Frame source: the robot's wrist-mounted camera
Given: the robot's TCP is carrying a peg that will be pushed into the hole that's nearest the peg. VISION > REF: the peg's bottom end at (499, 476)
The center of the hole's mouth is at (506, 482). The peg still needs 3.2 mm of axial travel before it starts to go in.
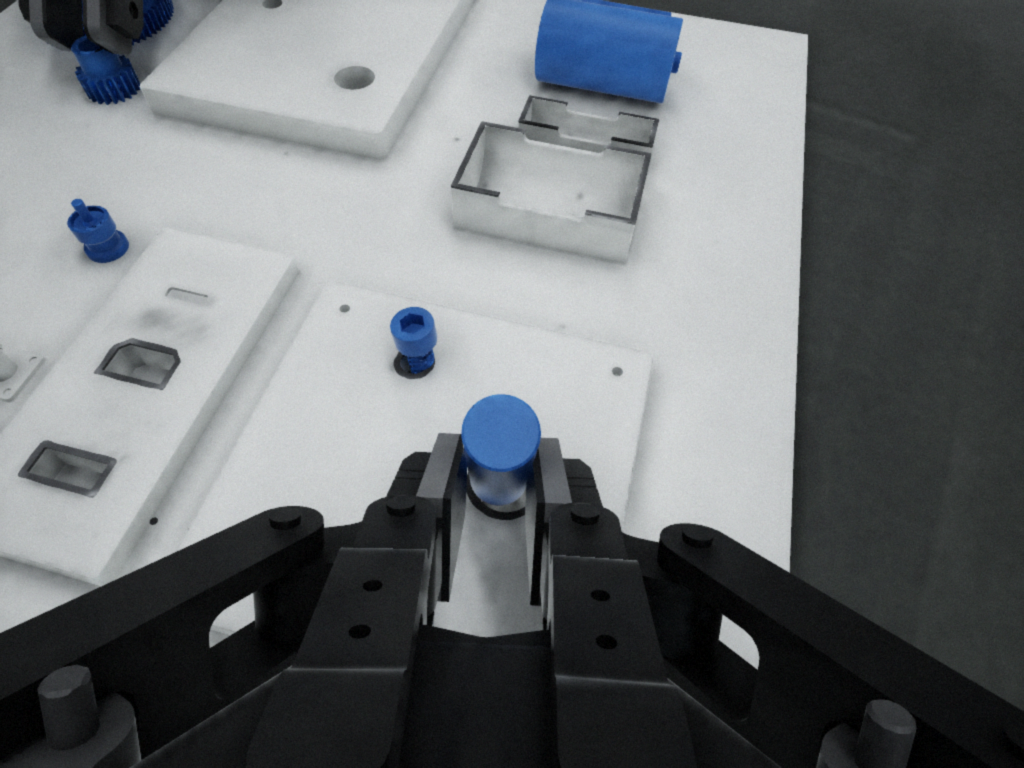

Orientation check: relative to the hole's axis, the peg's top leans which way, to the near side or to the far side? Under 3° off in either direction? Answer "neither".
Near side

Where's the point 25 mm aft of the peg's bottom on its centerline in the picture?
(499, 457)

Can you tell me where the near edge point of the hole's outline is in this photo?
(505, 512)

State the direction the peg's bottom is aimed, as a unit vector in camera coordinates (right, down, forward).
[-0.02, 0.31, 0.95]

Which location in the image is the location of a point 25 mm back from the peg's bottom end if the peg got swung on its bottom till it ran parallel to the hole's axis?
(500, 432)

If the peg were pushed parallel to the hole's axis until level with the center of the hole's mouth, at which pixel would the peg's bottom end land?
(498, 481)

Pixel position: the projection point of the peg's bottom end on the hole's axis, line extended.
(506, 477)
